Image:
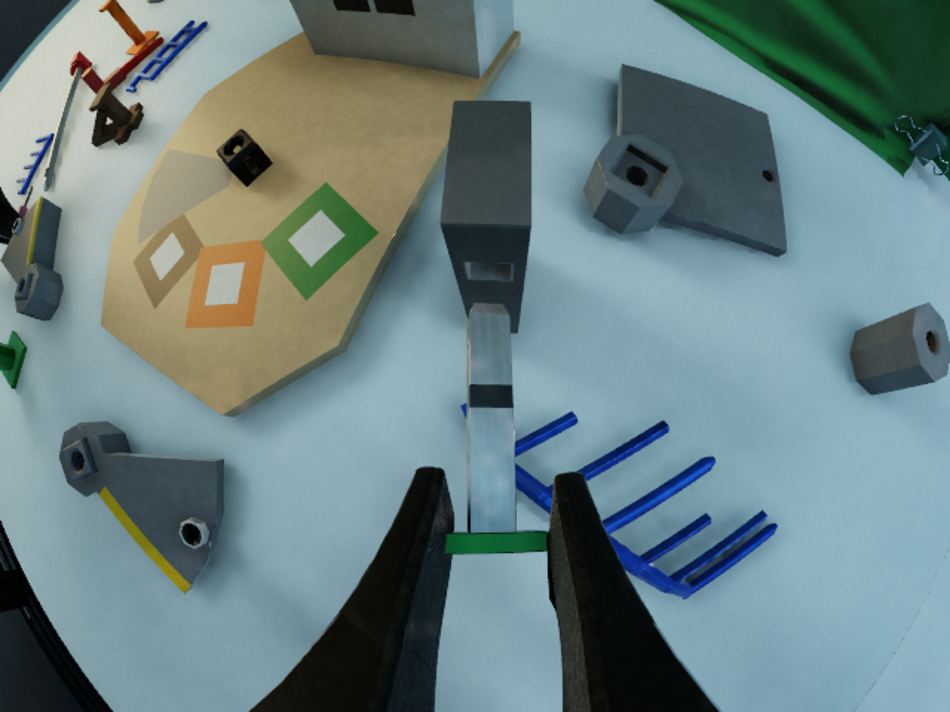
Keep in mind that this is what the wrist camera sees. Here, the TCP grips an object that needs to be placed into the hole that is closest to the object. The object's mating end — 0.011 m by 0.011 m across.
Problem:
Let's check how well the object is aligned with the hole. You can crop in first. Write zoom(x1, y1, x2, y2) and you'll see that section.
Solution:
zoom(310, 210, 600, 500)
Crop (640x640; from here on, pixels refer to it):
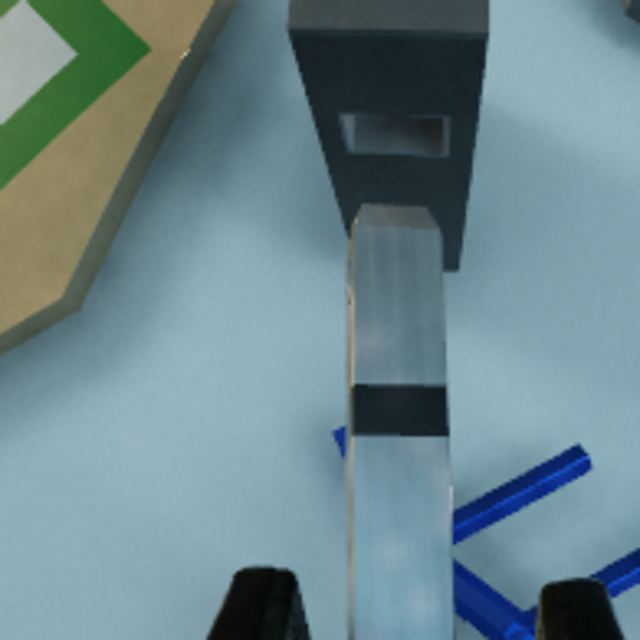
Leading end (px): [391, 219]
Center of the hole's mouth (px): [396, 135]
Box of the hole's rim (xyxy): [342, 114, 446, 155]
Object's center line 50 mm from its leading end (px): [398, 619]
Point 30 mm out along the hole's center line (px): [383, 366]
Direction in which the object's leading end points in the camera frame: [-0.01, -0.93, 0.37]
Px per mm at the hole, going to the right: 7.7
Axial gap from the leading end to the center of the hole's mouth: 10.6 mm
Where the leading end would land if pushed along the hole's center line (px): [395, 142]
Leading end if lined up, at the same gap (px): [392, 213]
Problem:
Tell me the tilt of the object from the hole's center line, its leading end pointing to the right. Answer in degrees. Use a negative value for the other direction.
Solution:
-3.7
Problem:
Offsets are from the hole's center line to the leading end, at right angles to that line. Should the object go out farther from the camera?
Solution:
No
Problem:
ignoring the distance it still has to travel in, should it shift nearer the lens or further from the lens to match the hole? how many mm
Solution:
nearer the lens, 2.5 mm
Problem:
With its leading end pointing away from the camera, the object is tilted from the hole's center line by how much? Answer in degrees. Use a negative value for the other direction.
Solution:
10.7
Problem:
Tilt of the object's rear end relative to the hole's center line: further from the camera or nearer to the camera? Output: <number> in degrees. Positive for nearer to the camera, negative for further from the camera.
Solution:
10.7
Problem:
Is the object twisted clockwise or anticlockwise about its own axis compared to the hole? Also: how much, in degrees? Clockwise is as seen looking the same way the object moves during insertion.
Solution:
Clockwise, 7.8°
